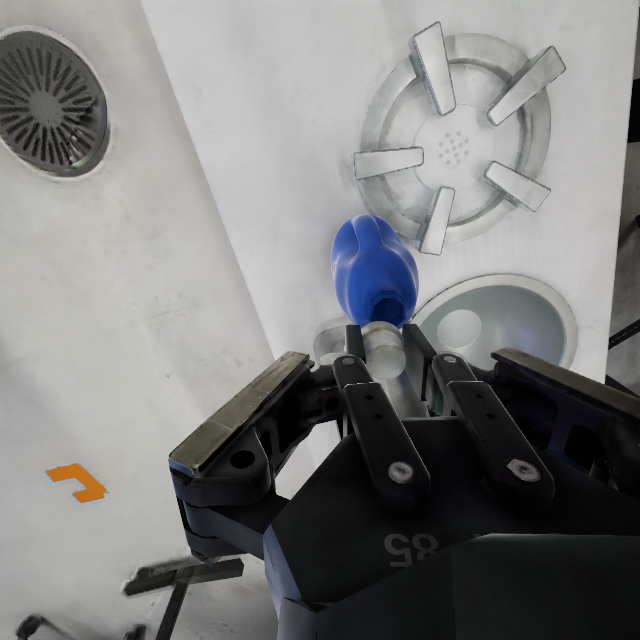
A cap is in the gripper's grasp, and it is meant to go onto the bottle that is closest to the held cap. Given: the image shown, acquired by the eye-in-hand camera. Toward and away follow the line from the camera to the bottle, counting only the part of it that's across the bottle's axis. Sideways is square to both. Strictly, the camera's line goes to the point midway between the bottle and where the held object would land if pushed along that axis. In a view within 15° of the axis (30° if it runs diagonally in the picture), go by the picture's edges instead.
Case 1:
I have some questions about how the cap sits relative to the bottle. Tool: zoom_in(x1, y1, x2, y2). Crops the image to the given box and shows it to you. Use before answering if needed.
zoom_in(310, 280, 430, 400)
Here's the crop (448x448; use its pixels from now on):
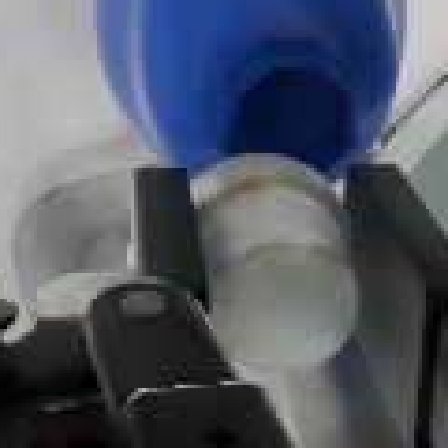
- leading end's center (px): [256, 232]
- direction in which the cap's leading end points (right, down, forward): [0.02, -0.34, 0.94]
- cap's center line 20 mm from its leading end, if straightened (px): [279, 306]

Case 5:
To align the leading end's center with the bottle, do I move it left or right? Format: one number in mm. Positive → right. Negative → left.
10.4

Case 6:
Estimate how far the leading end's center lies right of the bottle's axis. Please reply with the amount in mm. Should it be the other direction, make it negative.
-10.4
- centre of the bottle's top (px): [293, 121]

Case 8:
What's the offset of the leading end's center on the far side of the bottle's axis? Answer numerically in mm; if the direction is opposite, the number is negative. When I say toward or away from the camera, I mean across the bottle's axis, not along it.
12.8
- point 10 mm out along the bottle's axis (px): [306, 150]
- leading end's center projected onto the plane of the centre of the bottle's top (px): [252, 221]

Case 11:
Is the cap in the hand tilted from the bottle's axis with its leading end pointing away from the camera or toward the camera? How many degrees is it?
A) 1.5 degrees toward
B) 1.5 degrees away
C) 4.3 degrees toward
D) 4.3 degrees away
D

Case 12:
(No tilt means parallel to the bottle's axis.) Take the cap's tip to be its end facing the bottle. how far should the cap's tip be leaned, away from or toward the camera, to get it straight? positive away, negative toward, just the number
-4.3°
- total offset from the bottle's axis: 16.5 mm
